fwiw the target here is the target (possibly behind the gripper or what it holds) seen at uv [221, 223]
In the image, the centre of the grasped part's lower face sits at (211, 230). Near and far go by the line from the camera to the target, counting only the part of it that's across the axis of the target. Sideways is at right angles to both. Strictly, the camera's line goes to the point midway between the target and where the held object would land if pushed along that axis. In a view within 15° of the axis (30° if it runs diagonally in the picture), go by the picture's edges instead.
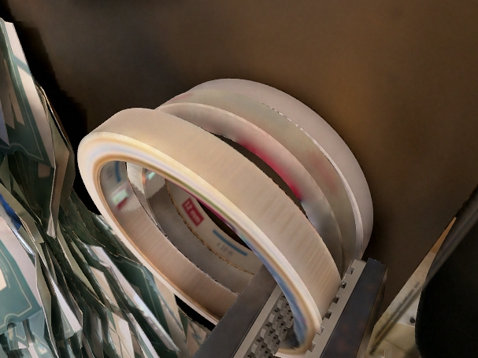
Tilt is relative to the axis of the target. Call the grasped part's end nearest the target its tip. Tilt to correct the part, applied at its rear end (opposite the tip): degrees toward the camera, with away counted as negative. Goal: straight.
11°
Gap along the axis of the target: 12.1 mm
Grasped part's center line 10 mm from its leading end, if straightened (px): (192, 251)
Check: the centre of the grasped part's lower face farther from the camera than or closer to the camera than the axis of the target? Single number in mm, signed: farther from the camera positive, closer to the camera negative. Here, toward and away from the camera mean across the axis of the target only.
-11.4
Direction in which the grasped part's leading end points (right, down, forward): [0.56, -0.61, 0.55]
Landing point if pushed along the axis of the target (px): (232, 208)
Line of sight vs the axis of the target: 56 degrees
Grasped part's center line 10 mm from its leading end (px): (191, 253)
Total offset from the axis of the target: 11.5 mm
